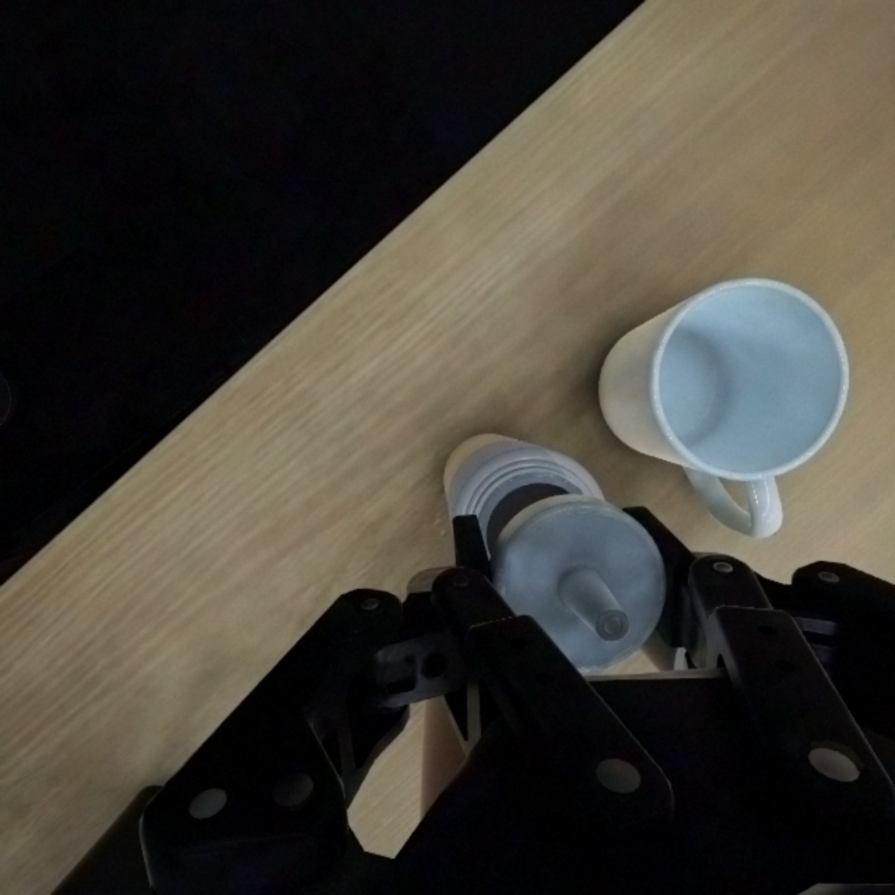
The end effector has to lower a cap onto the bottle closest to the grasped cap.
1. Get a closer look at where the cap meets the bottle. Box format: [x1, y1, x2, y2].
[390, 450, 670, 730]
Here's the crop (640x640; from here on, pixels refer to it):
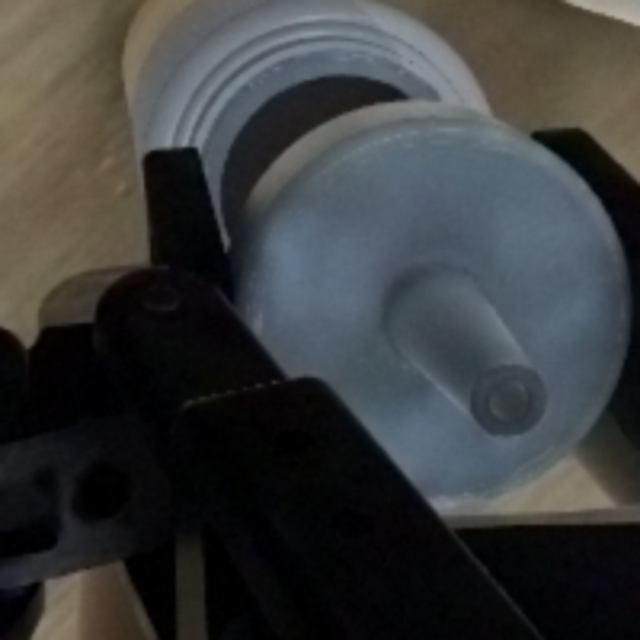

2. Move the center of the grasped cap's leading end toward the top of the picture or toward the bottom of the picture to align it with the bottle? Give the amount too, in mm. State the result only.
up, 5 mm

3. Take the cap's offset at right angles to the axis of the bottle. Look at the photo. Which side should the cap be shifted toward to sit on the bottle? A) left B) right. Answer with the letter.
A
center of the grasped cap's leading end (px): (411, 286)
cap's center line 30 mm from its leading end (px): (496, 384)
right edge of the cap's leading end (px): (597, 285)
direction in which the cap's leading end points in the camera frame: [-0.03, -0.06, 1.00]
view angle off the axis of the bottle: 16°
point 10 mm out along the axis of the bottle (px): (357, 213)
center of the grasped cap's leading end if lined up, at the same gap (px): (384, 243)
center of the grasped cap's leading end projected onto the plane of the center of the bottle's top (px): (364, 232)
